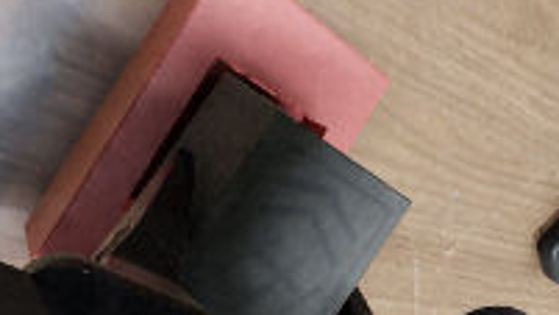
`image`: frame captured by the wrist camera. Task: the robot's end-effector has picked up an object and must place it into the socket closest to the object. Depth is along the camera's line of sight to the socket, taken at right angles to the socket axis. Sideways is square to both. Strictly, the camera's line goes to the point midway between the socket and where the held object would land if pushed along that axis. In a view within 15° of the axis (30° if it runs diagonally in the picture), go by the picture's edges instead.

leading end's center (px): [237, 177]
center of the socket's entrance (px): [233, 165]
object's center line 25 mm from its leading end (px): [260, 205]
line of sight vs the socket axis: 32°
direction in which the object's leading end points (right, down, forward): [-0.39, -0.23, 0.89]
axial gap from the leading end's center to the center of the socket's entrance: 7.7 mm
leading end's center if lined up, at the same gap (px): [242, 173]
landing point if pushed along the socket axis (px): [228, 169]
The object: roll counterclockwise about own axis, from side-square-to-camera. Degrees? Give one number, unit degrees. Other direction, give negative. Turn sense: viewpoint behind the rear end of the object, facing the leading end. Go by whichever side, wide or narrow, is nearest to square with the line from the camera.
+18
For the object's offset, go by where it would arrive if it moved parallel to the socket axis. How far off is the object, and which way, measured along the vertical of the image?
2.3 mm toward the bottom
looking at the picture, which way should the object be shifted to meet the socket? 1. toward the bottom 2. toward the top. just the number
2
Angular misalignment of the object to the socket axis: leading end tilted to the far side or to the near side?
far side
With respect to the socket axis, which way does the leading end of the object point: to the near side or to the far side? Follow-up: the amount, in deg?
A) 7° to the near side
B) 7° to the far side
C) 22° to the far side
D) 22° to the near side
B
